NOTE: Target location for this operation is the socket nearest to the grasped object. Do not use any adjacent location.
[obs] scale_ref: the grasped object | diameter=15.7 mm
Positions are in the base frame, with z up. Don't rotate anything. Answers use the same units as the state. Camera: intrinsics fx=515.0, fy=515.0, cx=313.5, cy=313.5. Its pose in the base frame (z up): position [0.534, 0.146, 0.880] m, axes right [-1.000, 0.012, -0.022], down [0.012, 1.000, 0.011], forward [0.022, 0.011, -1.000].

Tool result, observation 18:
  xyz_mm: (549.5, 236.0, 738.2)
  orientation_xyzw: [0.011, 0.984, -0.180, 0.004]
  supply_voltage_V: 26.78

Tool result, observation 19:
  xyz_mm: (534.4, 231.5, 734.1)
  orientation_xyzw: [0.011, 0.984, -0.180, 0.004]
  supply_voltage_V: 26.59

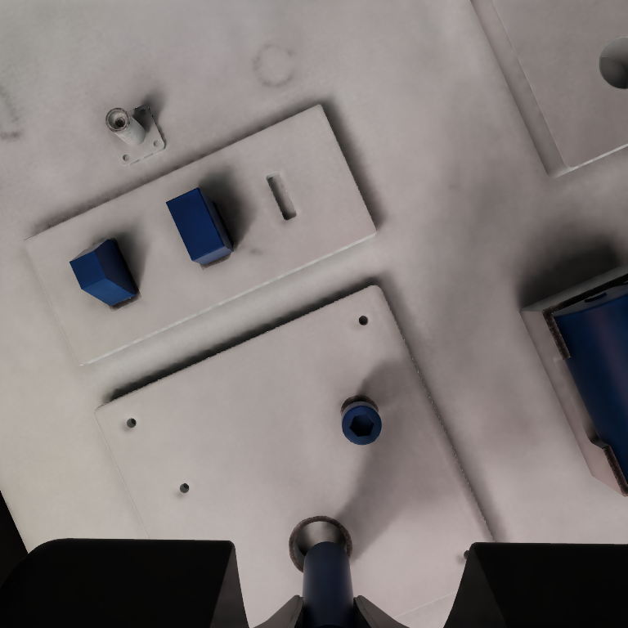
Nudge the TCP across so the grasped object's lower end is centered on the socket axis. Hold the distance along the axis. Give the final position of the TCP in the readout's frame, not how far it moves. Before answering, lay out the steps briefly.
Now at (534.4, 231.5, 734.1)
Move by (2.1, -3.6, 0.0)
x: 534.4 + 2.1 = 536.5
y: 231.5 - 3.6 = 227.9
z: 734.1 + 0.0 = 734.1
=> (536.5, 227.9, 734.1)
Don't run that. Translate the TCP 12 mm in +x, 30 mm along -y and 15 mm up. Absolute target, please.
(546.4, 201.5, 749.1)
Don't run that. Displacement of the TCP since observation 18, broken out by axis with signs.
(-15.1, -4.5, -4.1)
